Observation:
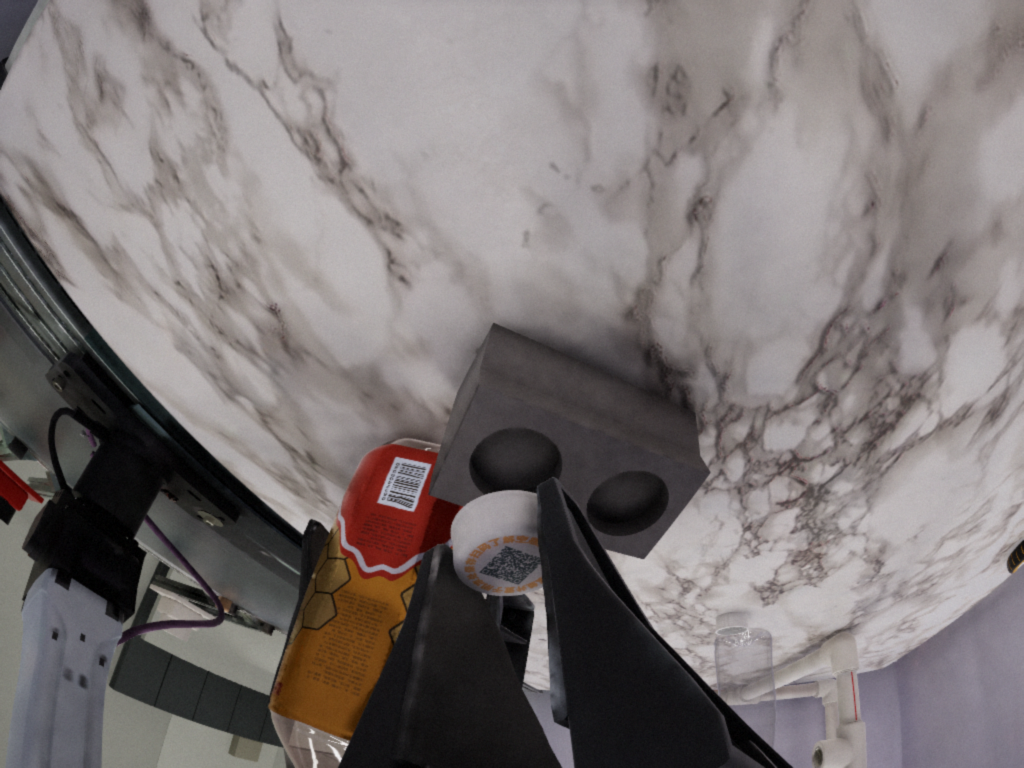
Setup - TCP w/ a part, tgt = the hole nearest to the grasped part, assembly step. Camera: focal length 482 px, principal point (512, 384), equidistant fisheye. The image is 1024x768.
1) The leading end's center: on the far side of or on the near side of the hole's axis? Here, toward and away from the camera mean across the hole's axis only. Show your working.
Leading end at (507, 530), hole at (515, 467)
Gap along the axis ≈ 35.7 mm
Pushed straight in, it lands at (505, 456)
Its miss has a component of 11.3 px to the near side
Scale that way ≈ 2.45 px/mm
Offset = 11.3 / 2.45 = 4.6 mm
Final answer: near side
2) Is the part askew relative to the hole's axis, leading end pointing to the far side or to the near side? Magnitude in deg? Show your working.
Leading end at (507, 530)
10 mm back along its center line: (511, 558)
If it were straight, that would be at (508, 556)
The difference has a component of 2.6 px to the far side
At about 2.67 px/mm, that's 2.6 / 2.67 = 1.0 mm
Its tail end leans asin(1.0 / 10) = 6° that way, so its leading end points to the near side
Final answer: 6 degrees to the near side
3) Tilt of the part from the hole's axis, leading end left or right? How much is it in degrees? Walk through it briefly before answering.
Leading end at (507, 530)
10 mm back along its center line: (511, 558)
If it were straight, that would be at (508, 556)
The difference has a component of 2.5 px right
At about 3.92 px/mm, that's 2.5 / 3.92 = 0.6 mm
Its tail end leans asin(0.6 / 10) = 3° that way, so its leading end points left
Final answer: 3 degrees left
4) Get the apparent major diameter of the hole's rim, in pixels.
93
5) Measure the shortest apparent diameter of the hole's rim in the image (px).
75
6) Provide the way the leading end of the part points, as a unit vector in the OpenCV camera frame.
[-0.10, -0.51, 0.85]
